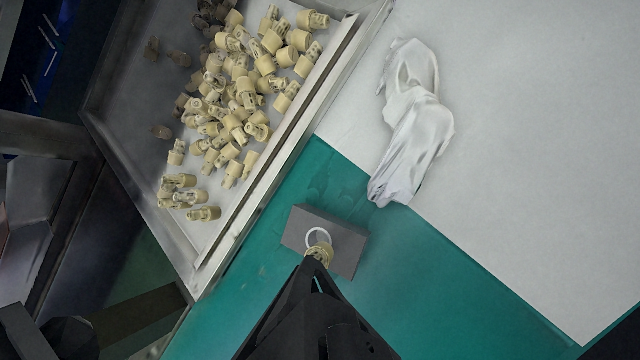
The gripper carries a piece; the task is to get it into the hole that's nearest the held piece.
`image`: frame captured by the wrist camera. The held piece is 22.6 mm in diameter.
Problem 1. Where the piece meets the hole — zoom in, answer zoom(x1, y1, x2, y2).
zoom(300, 200, 400, 300)
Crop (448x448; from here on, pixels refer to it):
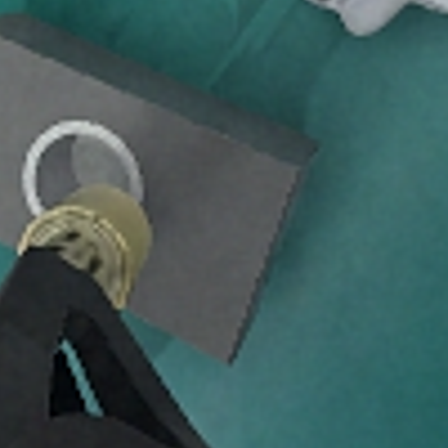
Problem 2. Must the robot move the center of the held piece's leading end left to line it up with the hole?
yes
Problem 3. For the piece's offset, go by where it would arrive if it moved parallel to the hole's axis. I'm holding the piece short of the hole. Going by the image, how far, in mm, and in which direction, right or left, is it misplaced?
10.1 mm, right
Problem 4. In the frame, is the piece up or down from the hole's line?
It's down from the line in the frame.
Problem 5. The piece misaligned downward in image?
Yes
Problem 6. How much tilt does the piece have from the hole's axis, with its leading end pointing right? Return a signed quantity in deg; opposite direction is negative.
-3
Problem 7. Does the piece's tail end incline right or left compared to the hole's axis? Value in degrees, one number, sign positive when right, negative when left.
3
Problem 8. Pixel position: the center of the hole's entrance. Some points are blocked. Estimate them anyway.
(81, 184)
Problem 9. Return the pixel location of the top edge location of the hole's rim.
(81, 131)
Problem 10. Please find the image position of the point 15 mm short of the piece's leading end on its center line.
(81, 258)
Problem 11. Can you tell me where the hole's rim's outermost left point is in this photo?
(33, 179)
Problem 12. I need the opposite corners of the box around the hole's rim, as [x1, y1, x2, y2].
[33, 132, 130, 237]
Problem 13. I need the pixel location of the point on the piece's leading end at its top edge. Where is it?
(103, 183)
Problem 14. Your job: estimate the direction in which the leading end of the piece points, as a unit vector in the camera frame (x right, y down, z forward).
[0.31, 0.00, 0.95]
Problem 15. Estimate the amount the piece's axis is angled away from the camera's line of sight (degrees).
26 degrees
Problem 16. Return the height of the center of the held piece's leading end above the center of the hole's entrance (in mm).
12.5 mm
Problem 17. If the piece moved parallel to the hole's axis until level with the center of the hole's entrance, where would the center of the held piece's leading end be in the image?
(124, 215)
